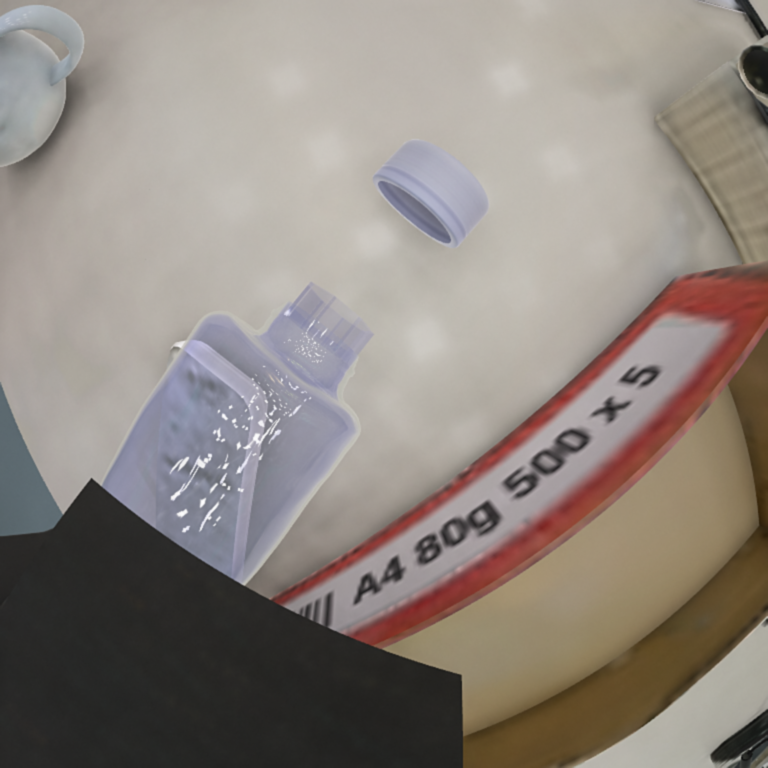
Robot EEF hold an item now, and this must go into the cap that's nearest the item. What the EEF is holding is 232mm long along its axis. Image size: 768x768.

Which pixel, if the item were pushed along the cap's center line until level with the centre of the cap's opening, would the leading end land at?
(415, 218)
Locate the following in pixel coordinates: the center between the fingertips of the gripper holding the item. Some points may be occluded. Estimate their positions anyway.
(142, 570)
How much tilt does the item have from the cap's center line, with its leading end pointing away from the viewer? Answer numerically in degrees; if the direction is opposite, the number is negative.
+14
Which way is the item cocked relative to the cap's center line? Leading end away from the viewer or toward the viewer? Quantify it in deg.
away, 14 degrees
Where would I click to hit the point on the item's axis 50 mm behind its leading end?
(237, 441)
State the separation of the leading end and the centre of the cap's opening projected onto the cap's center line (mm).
34.6 mm
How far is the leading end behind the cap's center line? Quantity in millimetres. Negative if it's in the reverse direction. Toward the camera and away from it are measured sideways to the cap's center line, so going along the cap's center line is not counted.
+5.9
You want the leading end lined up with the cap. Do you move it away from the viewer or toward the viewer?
toward
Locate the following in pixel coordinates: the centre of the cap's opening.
(414, 212)
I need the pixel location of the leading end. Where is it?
(340, 308)
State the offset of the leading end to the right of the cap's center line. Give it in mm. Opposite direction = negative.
+1.4
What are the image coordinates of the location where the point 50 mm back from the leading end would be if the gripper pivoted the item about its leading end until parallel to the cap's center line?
(247, 430)
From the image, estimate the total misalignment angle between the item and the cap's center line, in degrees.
14 degrees
